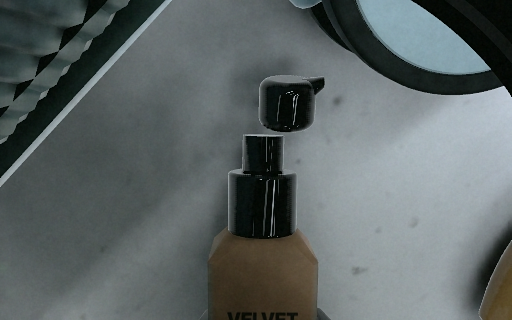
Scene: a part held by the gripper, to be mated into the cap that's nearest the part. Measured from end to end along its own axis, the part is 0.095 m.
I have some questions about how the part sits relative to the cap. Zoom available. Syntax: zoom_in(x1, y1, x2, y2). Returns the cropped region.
zoom_in(160, 30, 390, 260)
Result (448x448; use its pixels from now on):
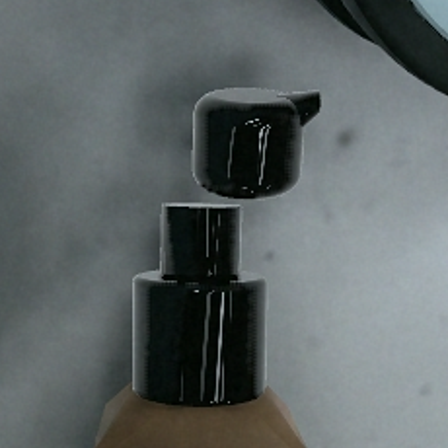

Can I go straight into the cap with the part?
No. Swing the part's tail end 15° away from the camera, pivoting on its leading end. Move the part 6.0 mm right and 1.4 mm toward the camera. Then guide it straight in.
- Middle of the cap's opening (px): (245, 187)
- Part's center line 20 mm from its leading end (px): (200, 344)
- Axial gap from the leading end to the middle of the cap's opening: 3.2 mm
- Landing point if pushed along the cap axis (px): (202, 183)
